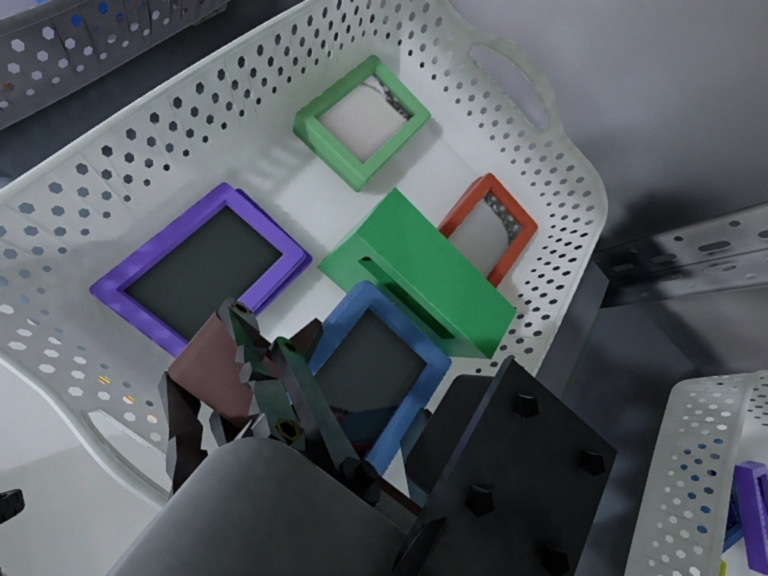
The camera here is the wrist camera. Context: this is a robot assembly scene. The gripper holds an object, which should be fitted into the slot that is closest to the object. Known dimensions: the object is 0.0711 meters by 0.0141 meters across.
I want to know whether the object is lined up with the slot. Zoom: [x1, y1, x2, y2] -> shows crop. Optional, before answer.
[240, 230, 530, 520]
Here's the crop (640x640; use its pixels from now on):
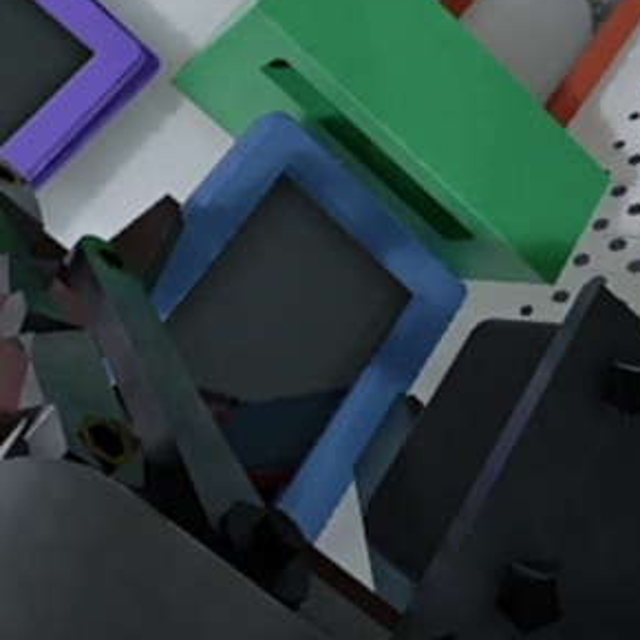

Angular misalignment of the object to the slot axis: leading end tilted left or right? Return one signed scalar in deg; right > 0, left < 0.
1

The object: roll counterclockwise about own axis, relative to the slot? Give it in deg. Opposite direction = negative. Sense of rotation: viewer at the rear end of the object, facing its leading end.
-2

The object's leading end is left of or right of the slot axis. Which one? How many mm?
right, 7 mm

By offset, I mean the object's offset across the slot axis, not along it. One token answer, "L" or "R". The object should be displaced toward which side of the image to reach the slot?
L
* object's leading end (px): (369, 201)
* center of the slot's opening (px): (369, 155)
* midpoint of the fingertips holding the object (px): (270, 323)
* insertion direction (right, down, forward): [0.56, -0.74, 0.38]
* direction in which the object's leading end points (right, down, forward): [0.58, -0.73, 0.37]
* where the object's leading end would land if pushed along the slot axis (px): (393, 168)
